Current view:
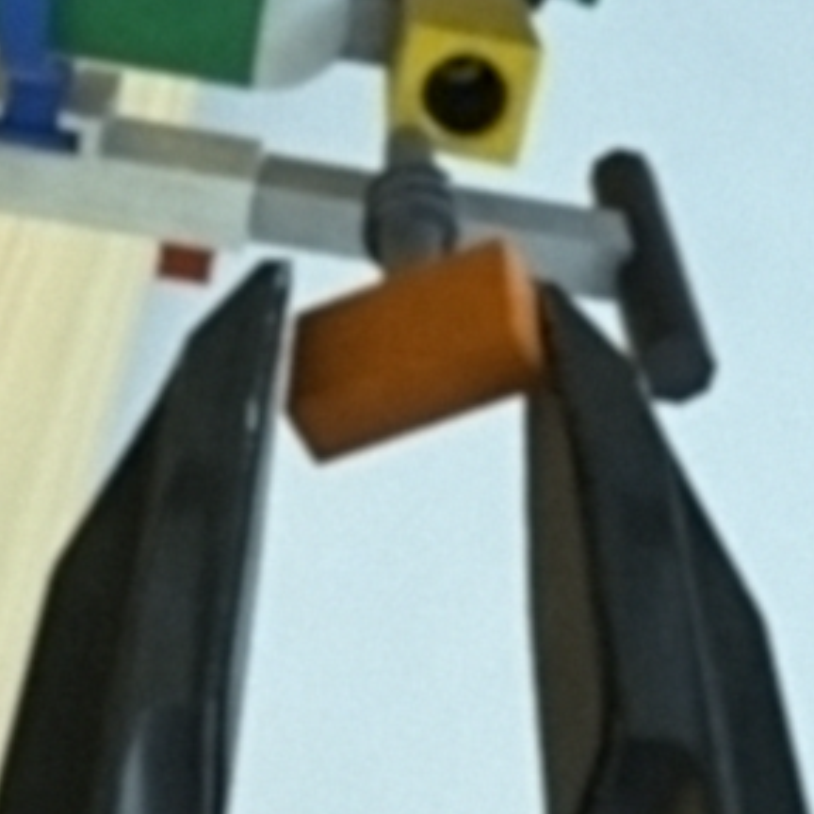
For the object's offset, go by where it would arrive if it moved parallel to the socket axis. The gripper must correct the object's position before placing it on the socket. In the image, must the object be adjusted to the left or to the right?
To the right

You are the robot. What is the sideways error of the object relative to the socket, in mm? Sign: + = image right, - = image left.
-8.3 mm

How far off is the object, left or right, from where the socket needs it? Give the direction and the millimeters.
8.3 mm left

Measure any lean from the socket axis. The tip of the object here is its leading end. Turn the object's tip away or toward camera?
away

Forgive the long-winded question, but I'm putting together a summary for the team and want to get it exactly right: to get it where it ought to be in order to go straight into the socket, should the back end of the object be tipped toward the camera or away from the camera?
Toward
